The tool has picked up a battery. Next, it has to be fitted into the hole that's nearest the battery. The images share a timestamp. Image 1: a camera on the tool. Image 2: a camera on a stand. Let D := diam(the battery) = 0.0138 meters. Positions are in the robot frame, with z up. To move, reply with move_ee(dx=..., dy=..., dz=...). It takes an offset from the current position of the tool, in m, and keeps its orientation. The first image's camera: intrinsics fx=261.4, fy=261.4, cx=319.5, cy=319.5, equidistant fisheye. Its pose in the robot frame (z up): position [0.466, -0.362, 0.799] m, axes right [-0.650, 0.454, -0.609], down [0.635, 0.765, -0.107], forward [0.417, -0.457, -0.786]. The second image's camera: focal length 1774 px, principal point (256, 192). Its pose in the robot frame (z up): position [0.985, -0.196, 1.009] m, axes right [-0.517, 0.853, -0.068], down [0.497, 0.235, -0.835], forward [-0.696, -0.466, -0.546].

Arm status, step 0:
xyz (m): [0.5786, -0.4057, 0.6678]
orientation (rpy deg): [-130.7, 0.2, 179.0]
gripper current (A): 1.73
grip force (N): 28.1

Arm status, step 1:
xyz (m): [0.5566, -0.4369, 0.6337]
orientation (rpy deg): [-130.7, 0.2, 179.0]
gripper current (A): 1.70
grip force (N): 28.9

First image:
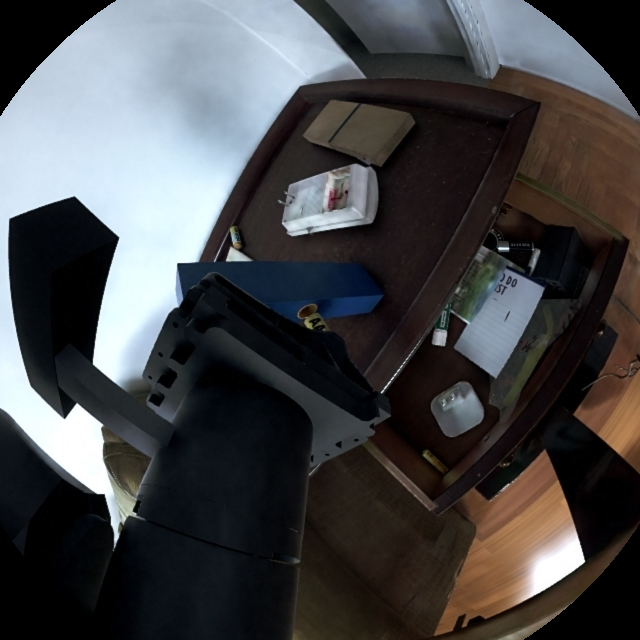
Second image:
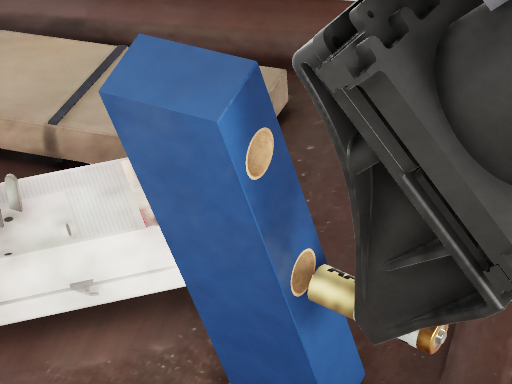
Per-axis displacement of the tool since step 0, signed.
[-0.0220, -0.0312, -0.0341]
